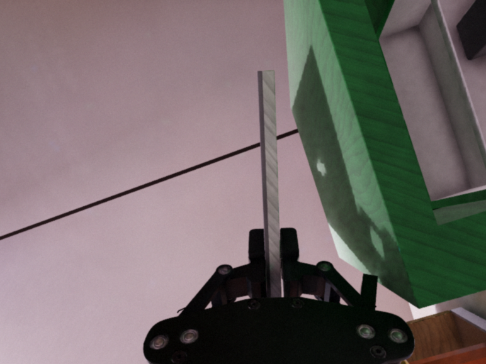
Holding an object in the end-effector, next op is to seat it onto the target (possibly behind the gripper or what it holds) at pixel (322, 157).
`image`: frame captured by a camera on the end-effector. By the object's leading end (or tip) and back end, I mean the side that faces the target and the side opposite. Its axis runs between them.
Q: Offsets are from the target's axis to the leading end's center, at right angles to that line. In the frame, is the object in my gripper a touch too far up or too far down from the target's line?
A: down

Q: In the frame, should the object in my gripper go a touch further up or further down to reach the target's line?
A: up
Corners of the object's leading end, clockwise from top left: (274,69), (282,321), (275,241), (270,122)

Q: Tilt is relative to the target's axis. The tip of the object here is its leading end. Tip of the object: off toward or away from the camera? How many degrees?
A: Away, 2°

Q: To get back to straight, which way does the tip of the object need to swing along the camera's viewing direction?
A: Toward the camera

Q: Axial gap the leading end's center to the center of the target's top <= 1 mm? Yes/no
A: No
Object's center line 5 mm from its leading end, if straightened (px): (267,193)

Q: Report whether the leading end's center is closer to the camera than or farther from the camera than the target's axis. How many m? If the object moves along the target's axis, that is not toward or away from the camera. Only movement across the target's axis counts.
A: Unclear from this view: somewhere between 0.0030 m farther and 0.0230 m farther. A closer look or another angle would help.

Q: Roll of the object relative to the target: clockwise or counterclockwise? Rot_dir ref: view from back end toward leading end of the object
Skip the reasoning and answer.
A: Clockwise
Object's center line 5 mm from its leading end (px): (267,191)

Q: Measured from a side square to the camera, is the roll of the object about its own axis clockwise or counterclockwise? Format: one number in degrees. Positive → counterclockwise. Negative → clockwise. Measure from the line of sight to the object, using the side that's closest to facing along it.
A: -4
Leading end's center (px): (274,191)
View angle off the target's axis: 83 deg

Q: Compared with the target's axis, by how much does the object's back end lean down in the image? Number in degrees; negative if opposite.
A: -16

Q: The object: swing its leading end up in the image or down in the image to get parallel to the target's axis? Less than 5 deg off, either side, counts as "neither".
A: Up
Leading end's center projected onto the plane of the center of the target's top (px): (323,174)
